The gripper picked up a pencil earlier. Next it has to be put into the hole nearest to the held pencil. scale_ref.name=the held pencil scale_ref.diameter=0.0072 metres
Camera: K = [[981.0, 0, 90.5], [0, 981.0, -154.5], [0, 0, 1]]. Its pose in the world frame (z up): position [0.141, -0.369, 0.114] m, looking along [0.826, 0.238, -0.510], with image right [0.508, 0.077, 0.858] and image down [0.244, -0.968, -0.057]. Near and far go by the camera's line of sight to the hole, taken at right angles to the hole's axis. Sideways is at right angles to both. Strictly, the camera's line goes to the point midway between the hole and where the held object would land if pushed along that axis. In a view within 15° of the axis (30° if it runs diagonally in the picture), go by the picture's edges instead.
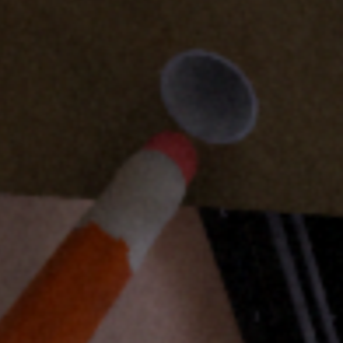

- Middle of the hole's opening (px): [207, 97]
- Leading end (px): [175, 151]
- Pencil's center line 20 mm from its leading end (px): [95, 261]
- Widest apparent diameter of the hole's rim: 96 px
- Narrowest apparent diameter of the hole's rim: 73 px
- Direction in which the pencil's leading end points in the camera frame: [0.45, -0.26, 0.85]
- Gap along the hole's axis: 3.5 mm
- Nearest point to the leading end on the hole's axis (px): [195, 113]
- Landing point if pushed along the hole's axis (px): [187, 135]
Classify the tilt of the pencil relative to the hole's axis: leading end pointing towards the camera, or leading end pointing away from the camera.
Away
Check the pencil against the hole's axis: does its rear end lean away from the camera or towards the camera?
Towards
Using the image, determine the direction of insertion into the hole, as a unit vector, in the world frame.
[0.86, 0.52, 0.00]
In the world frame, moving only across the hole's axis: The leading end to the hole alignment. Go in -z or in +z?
+z
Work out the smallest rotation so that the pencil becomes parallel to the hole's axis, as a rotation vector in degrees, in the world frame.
[1, -2, 2]
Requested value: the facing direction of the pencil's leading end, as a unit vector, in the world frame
[0.87, 0.49, -0.03]
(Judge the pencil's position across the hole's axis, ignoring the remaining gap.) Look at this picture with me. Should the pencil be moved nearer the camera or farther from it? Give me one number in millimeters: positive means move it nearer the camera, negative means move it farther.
+6.2 mm
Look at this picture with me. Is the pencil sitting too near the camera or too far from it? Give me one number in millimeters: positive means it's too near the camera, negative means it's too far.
-6.2 mm
